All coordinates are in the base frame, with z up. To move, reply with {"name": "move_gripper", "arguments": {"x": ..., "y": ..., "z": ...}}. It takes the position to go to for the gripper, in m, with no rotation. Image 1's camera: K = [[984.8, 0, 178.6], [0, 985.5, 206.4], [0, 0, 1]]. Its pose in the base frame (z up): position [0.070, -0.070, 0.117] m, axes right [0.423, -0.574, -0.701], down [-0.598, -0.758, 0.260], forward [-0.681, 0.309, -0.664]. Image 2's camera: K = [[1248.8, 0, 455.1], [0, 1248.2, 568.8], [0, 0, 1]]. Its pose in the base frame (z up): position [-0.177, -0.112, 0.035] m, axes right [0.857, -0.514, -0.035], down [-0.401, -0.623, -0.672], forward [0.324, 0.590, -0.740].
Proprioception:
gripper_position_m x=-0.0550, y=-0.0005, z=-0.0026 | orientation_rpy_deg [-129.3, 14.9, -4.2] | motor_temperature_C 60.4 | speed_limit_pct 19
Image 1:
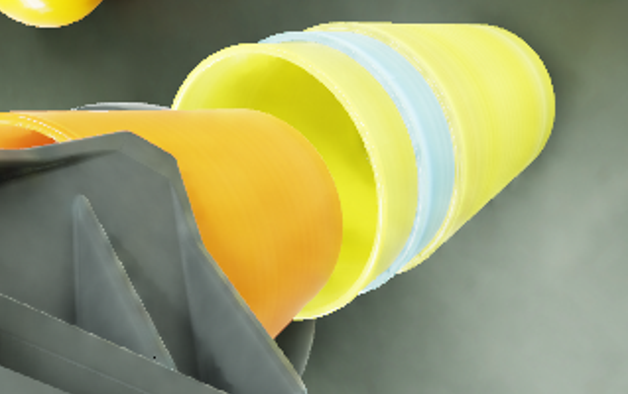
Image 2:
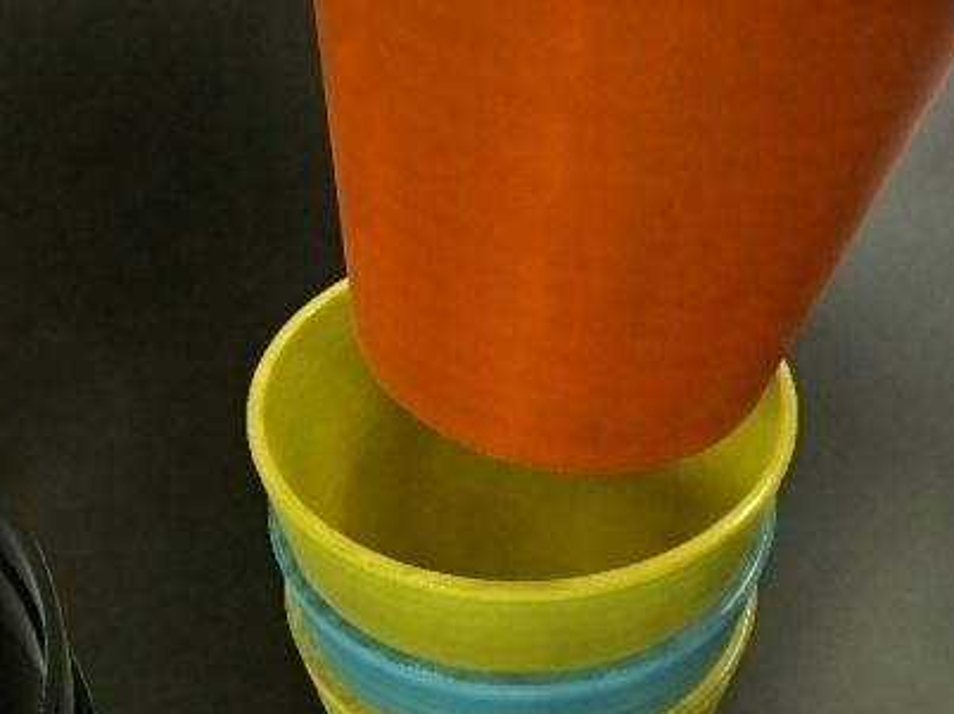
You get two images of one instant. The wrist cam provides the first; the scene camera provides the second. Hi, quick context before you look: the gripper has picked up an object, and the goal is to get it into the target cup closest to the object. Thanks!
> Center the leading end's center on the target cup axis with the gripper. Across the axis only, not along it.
{"name": "move_gripper", "arguments": {"x": -0.0570, "y": 0.0060, "z": -0.0026}}

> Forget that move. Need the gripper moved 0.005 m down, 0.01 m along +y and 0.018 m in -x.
{"name": "move_gripper", "arguments": {"x": -0.0730, "y": 0.0095, "z": -0.0076}}

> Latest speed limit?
19%
